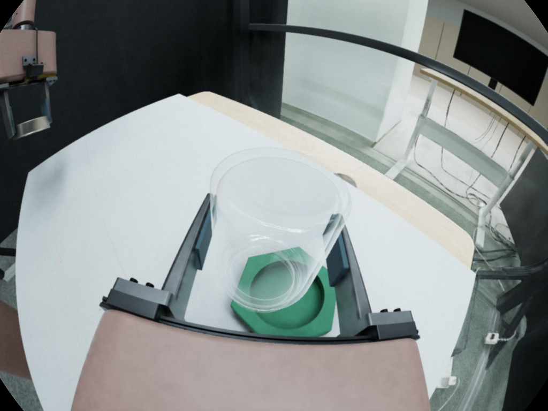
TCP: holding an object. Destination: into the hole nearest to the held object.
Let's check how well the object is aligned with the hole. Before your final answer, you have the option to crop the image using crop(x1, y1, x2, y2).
crop(170, 140, 410, 380)
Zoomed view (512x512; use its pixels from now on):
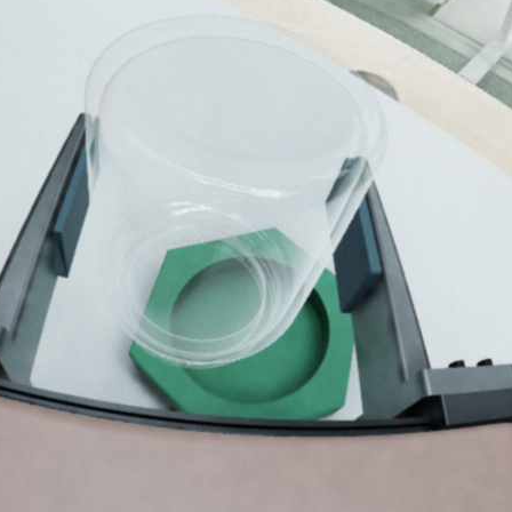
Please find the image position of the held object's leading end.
(194, 298)
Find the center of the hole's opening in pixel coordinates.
(250, 325)
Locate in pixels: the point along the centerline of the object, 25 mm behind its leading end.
(202, 263)
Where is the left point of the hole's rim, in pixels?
(170, 316)
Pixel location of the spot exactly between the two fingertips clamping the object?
(221, 163)
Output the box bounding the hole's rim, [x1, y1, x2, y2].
[169, 256, 329, 403]
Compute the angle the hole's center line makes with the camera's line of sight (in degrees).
21°
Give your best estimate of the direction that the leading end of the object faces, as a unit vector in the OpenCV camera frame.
[-0.16, 0.75, 0.64]
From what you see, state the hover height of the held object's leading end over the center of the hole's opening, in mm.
8 mm
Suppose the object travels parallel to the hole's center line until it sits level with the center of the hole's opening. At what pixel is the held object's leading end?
(194, 305)
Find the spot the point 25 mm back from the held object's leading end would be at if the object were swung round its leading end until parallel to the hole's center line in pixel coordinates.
(193, 270)
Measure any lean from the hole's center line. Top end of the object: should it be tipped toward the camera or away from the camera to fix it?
toward
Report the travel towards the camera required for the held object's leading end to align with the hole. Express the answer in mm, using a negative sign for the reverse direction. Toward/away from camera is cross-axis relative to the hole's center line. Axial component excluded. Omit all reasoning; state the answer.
6
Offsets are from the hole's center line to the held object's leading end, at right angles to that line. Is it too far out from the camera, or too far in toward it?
Too far out from the camera, 6 mm.
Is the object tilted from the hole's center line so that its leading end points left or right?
Left
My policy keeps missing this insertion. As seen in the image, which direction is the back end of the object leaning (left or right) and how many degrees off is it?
Right, 6 degrees
